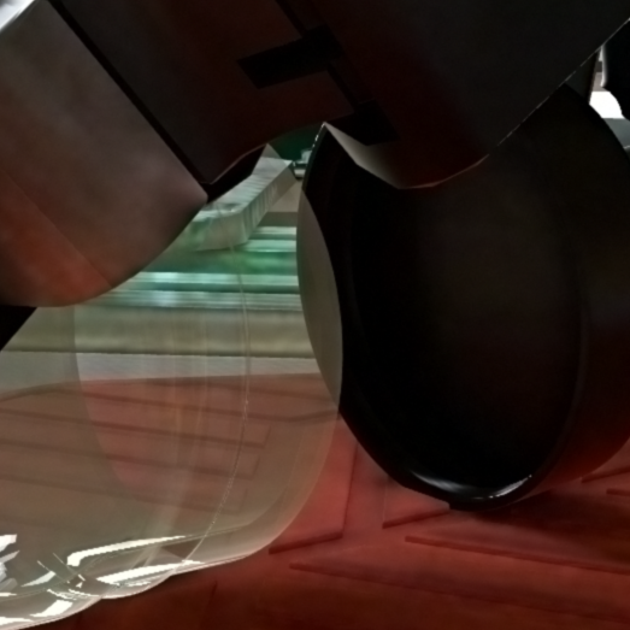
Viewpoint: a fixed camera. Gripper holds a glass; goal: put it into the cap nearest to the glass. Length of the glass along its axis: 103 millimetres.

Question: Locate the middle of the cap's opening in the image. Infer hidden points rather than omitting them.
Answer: (427, 292)
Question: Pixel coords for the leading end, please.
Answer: (188, 336)
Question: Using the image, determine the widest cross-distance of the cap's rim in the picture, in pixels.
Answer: 434 px
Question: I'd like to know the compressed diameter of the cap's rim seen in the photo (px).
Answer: 270 px
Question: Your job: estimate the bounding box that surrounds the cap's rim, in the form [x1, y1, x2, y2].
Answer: [300, 75, 580, 502]
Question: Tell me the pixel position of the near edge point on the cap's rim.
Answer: (575, 262)
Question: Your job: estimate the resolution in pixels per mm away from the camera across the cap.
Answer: 5.6
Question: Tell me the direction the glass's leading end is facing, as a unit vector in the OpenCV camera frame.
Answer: [0.62, -0.06, 0.78]
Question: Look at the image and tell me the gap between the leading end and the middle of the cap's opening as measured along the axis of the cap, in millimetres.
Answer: 30.1 mm
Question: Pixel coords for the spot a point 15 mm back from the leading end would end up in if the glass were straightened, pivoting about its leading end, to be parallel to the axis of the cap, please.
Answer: (41, 366)
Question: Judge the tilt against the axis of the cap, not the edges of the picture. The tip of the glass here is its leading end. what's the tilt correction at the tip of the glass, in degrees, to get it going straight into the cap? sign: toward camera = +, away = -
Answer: +7°
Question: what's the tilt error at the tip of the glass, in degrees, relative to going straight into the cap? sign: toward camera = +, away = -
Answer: -7°
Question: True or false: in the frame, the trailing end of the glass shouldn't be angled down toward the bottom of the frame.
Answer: False
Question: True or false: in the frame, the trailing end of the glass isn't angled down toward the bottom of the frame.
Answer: True
